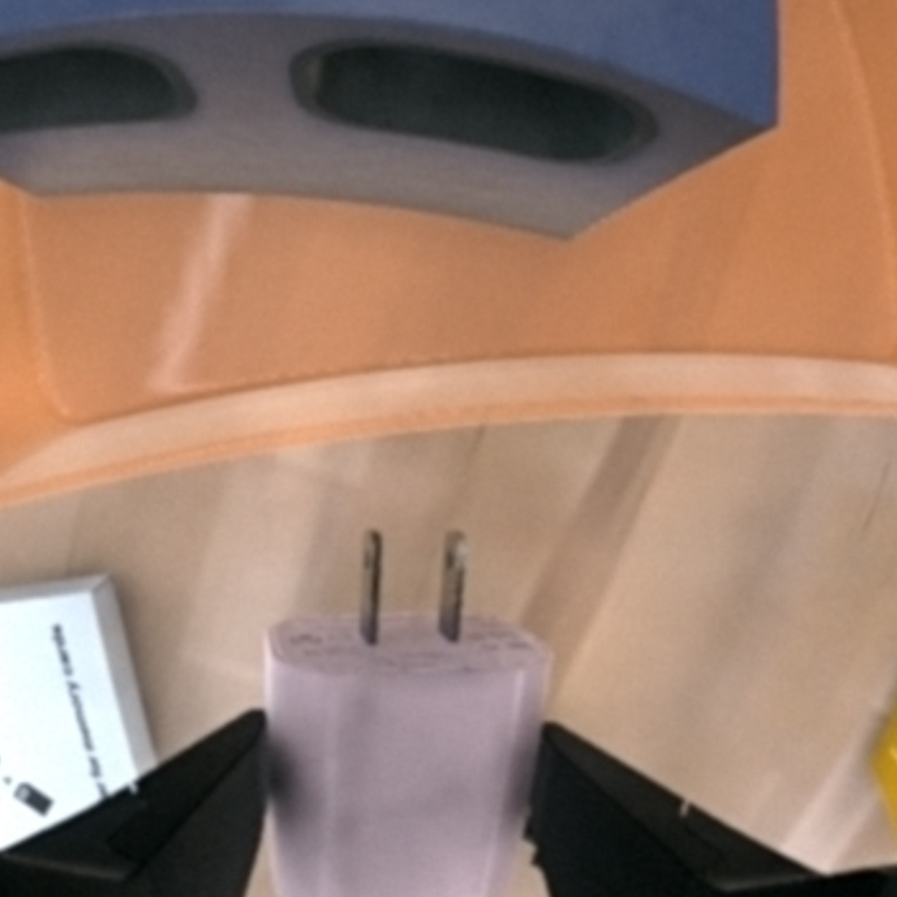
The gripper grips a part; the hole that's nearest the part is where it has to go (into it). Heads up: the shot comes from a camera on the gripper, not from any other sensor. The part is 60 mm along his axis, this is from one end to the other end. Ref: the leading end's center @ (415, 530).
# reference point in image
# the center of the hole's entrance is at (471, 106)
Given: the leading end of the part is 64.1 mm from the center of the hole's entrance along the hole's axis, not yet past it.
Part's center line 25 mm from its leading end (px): (405, 689)

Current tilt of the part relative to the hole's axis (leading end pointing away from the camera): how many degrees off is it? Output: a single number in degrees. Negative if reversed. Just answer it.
3

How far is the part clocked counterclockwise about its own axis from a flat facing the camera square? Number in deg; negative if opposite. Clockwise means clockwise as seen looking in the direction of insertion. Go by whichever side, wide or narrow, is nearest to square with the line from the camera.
-17

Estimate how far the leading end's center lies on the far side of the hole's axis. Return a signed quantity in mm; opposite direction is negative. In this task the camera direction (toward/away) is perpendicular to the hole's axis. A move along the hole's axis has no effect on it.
0.3

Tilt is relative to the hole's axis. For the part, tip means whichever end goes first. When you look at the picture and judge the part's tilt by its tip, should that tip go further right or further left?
The tip should go further right.

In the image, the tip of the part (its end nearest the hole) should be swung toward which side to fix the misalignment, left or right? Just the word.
right

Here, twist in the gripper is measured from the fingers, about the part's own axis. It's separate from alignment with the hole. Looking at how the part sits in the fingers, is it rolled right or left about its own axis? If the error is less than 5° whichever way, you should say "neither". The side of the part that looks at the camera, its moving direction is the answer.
Right

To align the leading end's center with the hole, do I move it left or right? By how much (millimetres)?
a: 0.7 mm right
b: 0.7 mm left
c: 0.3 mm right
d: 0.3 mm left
b

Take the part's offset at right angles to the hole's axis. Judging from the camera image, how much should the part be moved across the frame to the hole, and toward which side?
0.7 mm toward the left
